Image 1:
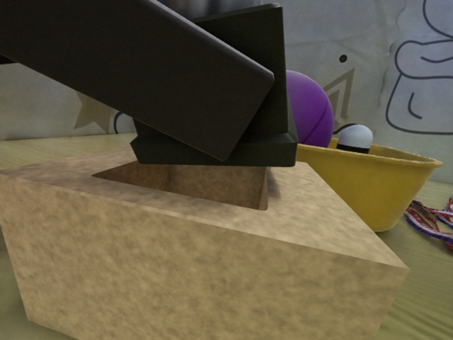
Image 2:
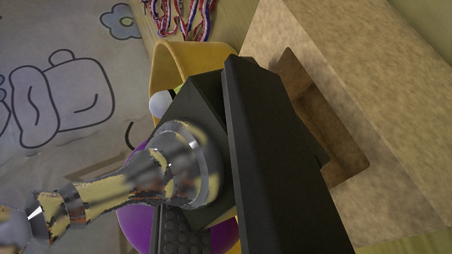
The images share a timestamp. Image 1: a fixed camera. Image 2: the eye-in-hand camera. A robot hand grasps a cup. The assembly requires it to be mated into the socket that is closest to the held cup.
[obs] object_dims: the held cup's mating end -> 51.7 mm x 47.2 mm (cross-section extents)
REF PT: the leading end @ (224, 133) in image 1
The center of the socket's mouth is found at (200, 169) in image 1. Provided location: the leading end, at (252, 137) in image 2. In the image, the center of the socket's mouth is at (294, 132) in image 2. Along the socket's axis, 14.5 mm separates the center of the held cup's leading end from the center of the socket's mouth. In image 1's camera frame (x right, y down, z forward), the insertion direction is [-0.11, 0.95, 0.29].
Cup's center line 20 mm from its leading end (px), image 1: (217, 79)
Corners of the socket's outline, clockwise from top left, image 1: (88, 175), (169, 149), (266, 165), (268, 212)
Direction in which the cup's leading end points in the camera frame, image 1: [0.12, 0.81, 0.57]
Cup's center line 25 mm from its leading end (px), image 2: (212, 153)
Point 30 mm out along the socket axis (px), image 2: (232, 153)
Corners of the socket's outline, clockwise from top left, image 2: (287, 44), (372, 165), (300, 206), (249, 112)
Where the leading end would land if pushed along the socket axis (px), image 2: (279, 129)
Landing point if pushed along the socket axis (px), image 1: (220, 166)
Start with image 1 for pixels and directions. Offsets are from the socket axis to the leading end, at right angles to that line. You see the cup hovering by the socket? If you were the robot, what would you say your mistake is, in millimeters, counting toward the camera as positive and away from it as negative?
-6.3 mm
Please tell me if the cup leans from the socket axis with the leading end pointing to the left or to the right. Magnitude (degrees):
14 degrees right
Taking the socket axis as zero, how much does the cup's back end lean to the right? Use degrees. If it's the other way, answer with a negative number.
-14
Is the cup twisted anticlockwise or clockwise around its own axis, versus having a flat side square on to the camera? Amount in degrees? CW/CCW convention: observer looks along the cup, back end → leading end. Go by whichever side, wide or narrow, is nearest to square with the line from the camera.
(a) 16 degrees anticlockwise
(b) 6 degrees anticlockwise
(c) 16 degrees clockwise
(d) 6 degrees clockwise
c
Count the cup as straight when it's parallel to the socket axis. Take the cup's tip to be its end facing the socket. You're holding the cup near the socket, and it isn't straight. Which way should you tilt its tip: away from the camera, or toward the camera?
toward
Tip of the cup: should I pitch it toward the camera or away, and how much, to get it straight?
Toward, 18°
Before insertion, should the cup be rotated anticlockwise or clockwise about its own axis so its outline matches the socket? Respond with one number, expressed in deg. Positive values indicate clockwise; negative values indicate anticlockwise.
-1
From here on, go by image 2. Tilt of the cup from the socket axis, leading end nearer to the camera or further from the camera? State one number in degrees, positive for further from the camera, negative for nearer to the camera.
+23
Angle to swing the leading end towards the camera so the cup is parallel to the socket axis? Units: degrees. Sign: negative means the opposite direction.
+23
